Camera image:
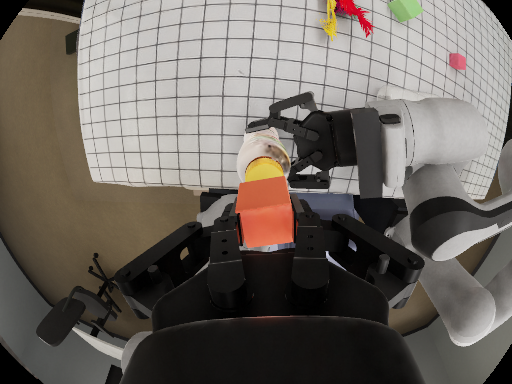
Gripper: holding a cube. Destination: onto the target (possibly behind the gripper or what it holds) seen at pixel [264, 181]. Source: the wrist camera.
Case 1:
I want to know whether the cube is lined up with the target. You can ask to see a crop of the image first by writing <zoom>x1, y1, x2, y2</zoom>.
<zoom>220, 110, 360, 250</zoom>
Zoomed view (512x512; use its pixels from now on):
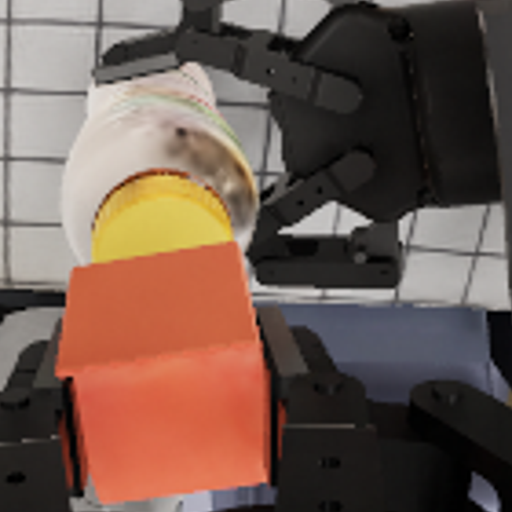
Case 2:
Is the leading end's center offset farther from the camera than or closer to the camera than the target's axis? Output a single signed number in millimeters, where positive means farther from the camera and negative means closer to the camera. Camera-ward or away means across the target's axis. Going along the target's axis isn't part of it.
-3.5
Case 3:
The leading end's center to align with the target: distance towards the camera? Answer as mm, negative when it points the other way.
-3.5
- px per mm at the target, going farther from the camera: 3.4
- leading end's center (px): (168, 320)
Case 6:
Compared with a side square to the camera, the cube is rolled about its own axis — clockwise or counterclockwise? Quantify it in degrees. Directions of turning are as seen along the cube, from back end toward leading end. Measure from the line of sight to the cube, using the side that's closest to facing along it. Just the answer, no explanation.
counterclockwise, 8°
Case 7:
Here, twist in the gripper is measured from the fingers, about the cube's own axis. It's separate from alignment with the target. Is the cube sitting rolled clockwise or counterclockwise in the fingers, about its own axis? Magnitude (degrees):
counterclockwise, 7°
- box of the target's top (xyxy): [93, 196, 234, 324]
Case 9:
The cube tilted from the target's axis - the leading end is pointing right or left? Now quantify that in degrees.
right, 1°
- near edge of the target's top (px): (159, 195)
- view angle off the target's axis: 25°
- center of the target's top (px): (164, 262)
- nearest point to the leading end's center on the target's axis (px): (169, 334)
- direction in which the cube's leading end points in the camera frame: [0.01, -0.56, 0.83]
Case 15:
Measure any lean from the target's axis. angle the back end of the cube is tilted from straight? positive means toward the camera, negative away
-7°
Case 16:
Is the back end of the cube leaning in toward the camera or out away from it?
away
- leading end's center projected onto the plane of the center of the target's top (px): (163, 250)
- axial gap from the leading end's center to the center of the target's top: 37.4 mm
